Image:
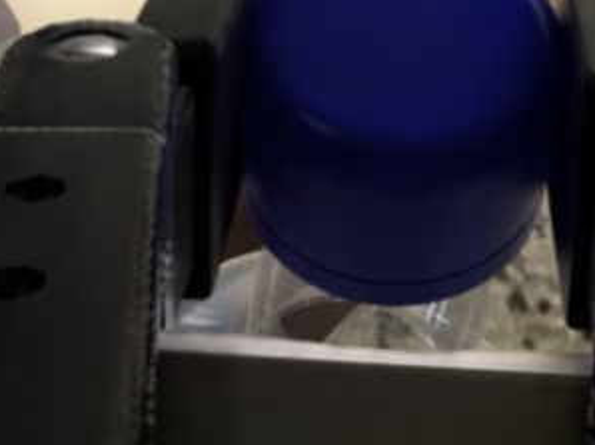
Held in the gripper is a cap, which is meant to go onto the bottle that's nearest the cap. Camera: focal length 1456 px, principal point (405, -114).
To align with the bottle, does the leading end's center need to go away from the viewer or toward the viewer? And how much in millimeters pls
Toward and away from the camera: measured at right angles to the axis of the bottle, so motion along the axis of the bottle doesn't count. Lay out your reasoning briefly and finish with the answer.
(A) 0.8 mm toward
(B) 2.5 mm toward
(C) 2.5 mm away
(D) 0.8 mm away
Leading end at (393, 172), bottle at (373, 287)
Gap along the axis ≈ 17.2 mm
Pushed straight on, it lands at (370, 265)
Its miss has a component of 20.2 px away from the viewer
Scale that way ≈ 8.24 px/mm
Offset = 20.2 / 8.24 = 2.5 mm
Answer: B
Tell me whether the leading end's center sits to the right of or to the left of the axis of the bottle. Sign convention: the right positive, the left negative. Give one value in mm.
-0.8
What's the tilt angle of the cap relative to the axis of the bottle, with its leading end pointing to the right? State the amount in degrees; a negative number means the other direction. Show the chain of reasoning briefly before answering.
Leading end at (393, 172)
20 mm back along its center line: (400, 42)
If it were straight, that would be at (424, 44)
The difference has a component of 23.5 px to the left
At about 11.15 px/mm, that's 23.5 / 11.15 = 2.1 mm
Its back end leans asin(2.1 / 20) = 6° that way, so its leading end points to the right
Answer: 6
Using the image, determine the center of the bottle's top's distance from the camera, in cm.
16.0 cm
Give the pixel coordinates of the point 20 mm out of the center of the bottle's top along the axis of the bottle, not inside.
(400, 178)
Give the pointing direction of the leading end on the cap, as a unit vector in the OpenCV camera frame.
[-0.04, 0.72, 0.69]
